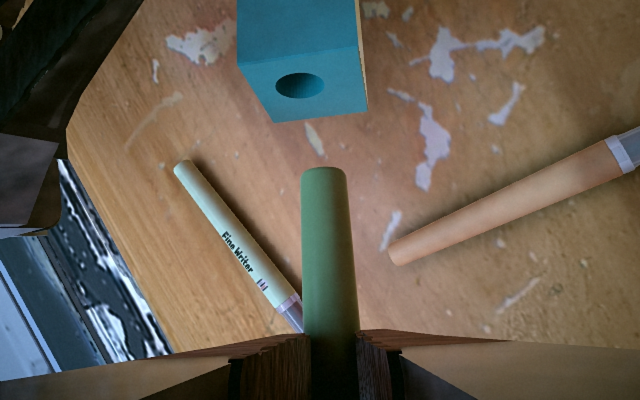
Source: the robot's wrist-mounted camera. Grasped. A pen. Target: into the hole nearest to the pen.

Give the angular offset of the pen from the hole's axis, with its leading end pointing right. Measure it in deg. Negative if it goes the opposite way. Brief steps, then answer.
Leading end at [323, 173]
30 mm back along its center line: [331, 327]
If it were straight, that would be at [331, 327]
The difference has a component of 0.4 px left
At about 5.49 px/mm, that's 0.4 / 5.49 = 0.1 mm
Its rear end leans asin(0.1 / 30) = 0° that way
Answer: 0
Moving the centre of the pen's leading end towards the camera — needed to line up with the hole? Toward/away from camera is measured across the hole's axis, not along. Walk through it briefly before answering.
Leading end at [323, 173], hole at [300, 86]
Gap along the axis ≈ 25.0 mm
Pushed straight in, it lands at [316, 64]
Its miss has a component of 21.1 px towards the camera
Scale that way ≈ 2.4 px/mm
Offset = 21.1 / 2.4 = 8.8 mm
Answer: no
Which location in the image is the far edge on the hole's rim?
[301, 98]
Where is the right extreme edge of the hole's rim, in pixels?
[324, 85]
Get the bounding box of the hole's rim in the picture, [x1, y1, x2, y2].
[275, 72, 324, 98]
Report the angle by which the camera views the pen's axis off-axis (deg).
69 deg
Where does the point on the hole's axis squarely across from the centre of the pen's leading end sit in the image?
[304, 187]
